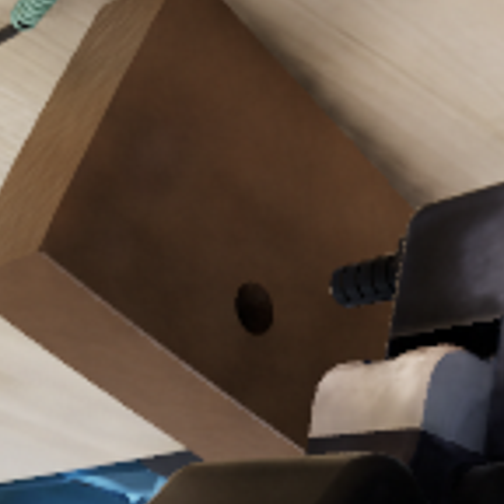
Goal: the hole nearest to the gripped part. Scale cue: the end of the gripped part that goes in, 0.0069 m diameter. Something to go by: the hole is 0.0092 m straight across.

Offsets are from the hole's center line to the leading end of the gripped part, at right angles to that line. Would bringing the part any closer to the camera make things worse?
Yes
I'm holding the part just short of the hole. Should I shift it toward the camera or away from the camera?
I should shift it away from the camera.
